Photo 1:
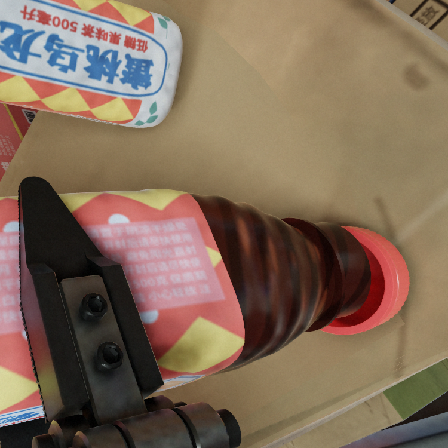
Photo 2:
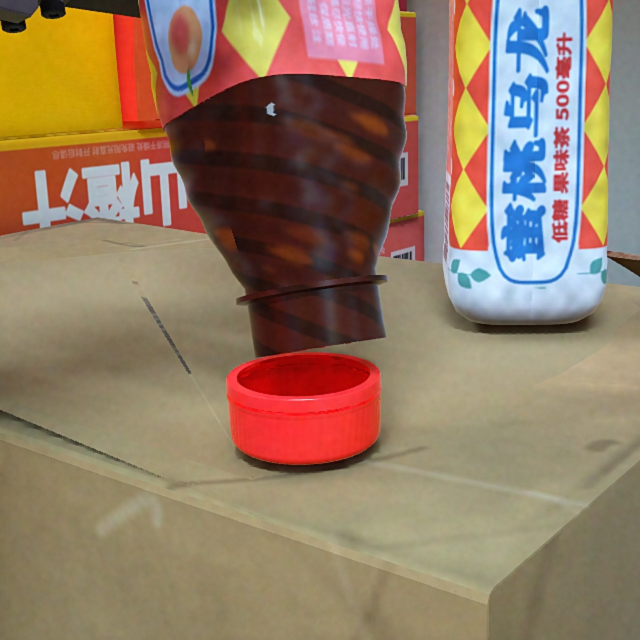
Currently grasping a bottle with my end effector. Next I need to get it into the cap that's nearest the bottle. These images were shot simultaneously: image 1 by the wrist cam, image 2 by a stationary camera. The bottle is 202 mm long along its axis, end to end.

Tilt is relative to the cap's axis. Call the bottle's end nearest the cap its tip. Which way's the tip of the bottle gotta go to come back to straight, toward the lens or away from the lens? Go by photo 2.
Away
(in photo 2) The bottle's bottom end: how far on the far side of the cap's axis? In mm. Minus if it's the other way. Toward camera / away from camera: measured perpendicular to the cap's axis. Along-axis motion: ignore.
-0.8
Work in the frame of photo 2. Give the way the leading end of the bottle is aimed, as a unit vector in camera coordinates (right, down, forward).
[0.15, 0.99, -0.04]
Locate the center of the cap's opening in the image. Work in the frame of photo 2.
(303, 374)
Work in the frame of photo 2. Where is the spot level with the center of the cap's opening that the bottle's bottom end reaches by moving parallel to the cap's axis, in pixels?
(321, 374)
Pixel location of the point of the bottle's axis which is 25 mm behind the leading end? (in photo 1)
(270, 277)
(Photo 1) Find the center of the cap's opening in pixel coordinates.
(332, 279)
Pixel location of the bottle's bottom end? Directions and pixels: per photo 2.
(320, 347)
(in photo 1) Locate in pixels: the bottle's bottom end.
(327, 269)
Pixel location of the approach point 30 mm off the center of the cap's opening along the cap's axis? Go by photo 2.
(299, 260)
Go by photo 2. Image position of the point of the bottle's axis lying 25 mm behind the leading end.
(305, 251)
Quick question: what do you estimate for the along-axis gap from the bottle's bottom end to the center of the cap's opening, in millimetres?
7.3
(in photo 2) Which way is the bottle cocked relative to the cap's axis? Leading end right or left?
right
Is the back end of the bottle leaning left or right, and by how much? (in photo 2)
Left, 7.0°
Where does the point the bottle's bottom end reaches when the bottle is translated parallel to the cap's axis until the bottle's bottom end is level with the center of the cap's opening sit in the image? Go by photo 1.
(336, 268)
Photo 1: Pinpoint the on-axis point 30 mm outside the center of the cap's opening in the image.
(289, 286)
